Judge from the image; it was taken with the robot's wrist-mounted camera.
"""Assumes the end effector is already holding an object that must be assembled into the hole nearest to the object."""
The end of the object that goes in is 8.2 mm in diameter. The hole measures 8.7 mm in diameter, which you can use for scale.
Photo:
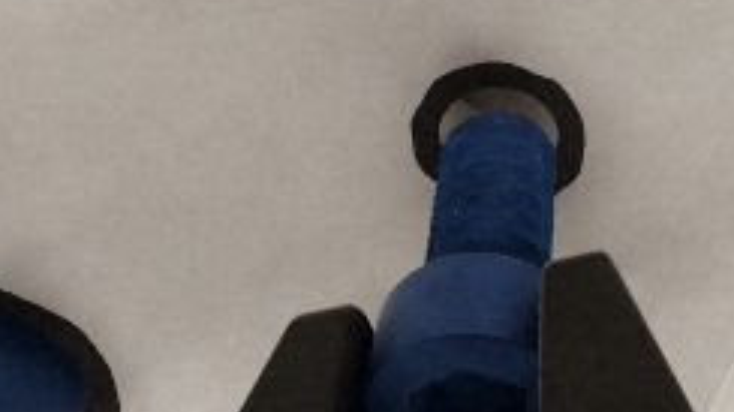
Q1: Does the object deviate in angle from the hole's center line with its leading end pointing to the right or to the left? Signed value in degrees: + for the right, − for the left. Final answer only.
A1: 1
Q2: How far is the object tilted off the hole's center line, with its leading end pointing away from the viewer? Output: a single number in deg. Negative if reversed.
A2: 0
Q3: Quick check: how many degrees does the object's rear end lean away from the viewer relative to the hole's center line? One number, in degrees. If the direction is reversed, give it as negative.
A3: 0
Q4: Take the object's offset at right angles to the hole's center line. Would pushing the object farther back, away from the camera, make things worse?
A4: No
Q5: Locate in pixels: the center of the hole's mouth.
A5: (498, 138)
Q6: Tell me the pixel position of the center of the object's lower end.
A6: (498, 156)
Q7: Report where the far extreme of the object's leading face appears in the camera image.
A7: (494, 204)
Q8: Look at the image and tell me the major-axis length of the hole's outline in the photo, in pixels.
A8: 120
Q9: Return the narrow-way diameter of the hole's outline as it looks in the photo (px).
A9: 100
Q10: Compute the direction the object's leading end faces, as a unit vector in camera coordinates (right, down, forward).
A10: [0.06, -0.56, 0.82]
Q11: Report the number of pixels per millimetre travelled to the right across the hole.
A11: 13.6
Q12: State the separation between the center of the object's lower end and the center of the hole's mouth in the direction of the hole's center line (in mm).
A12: 4.7
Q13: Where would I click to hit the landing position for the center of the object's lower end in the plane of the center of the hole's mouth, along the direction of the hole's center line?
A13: (501, 121)
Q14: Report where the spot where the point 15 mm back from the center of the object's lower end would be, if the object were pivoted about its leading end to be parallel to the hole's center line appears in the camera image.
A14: (487, 284)
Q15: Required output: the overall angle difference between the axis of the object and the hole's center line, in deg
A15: 1
